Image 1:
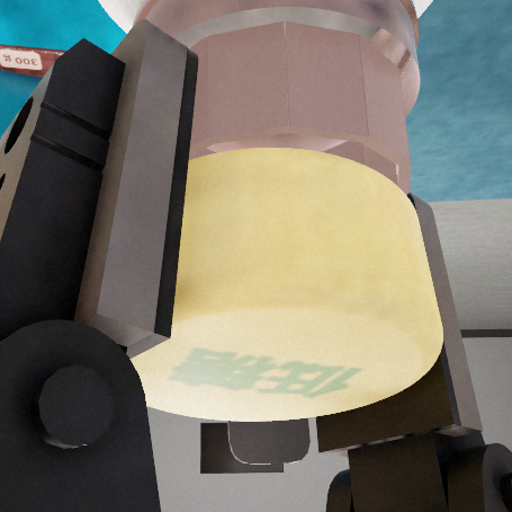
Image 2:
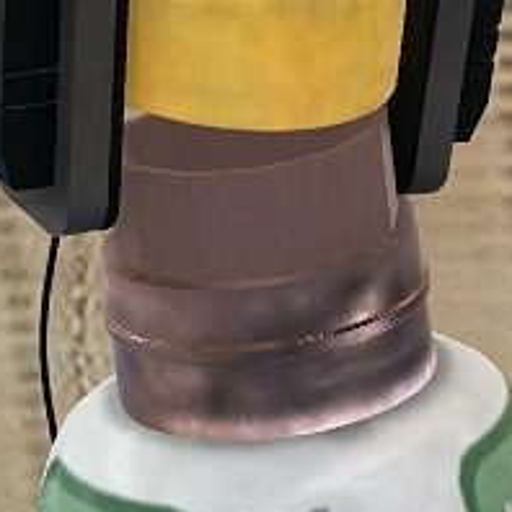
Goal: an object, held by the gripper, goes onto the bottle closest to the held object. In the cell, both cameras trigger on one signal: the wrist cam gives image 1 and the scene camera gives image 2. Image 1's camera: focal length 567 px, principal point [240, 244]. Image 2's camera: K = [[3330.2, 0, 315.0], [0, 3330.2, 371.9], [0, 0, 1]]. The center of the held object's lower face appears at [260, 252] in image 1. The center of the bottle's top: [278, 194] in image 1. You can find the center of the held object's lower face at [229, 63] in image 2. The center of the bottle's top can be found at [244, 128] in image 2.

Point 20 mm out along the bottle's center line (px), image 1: [284, 346]
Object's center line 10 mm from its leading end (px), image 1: [264, 321]
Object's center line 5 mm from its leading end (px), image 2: [233, 25]
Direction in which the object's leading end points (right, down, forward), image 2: [-0.12, 0.88, 0.46]
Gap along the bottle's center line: 7.4 mm
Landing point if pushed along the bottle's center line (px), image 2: [236, 121]
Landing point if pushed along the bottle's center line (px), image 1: [259, 200]
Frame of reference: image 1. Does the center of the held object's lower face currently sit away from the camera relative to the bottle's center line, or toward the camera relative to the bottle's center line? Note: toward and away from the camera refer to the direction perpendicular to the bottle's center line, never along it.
Away
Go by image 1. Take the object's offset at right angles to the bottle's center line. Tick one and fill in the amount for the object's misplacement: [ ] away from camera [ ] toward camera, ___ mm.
Away from camera, 1.9 mm
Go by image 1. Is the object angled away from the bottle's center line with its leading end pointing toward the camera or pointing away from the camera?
Away
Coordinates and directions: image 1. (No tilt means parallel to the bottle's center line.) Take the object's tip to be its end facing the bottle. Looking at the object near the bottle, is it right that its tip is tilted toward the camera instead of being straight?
No
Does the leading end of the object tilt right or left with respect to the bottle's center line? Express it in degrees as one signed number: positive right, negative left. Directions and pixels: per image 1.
-1
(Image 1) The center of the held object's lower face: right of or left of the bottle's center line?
Left
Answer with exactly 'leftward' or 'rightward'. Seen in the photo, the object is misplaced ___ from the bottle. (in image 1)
leftward
